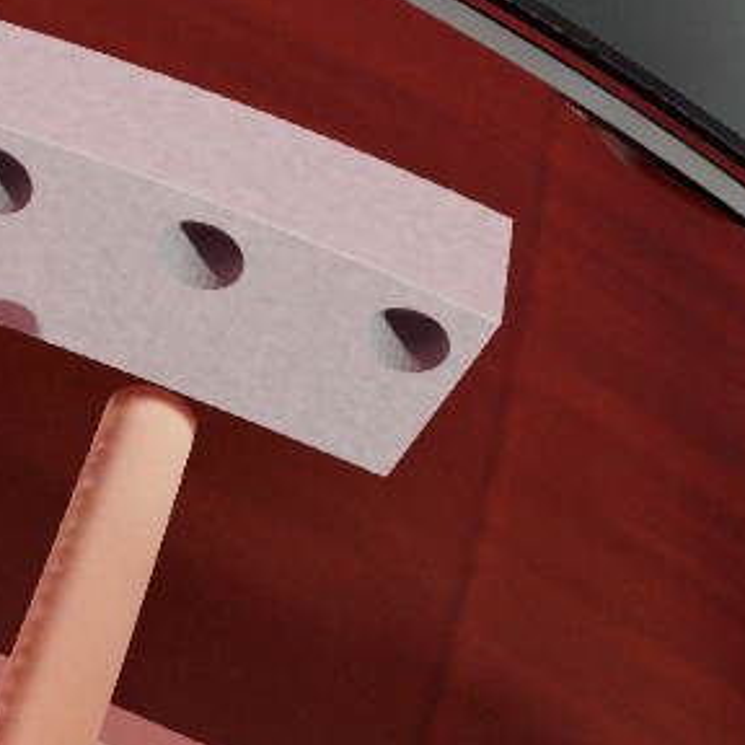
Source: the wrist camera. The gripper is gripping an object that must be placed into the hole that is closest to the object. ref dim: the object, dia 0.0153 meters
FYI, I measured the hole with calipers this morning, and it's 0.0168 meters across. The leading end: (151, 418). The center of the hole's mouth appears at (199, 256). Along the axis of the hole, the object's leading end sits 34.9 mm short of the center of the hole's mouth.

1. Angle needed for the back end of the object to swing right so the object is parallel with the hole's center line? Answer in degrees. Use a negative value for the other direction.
-1

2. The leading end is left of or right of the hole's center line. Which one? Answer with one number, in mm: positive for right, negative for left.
2.0

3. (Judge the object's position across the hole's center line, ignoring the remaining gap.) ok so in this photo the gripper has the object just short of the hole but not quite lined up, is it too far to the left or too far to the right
too far to the right

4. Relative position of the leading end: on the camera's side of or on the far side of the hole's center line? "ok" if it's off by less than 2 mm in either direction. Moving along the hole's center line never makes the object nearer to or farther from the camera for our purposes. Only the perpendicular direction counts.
far side

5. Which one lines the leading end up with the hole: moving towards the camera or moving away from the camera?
towards

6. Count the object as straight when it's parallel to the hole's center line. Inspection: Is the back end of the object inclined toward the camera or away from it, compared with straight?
The back end is inclined 6° toward the camera.

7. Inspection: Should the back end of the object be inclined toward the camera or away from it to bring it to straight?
The back end should be inclined 6° away from the camera.

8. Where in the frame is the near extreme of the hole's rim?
(210, 224)

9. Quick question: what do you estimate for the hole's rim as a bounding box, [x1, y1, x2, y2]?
[154, 220, 244, 289]

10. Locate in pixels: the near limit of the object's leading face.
(162, 389)

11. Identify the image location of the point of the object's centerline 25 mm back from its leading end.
(111, 532)

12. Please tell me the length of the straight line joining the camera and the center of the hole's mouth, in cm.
21.6 cm

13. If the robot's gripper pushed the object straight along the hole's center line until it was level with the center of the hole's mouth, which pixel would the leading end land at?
(203, 277)

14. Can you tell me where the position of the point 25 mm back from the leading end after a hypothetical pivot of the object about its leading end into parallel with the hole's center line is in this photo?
(105, 540)

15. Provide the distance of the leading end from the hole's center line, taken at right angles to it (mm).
5.3
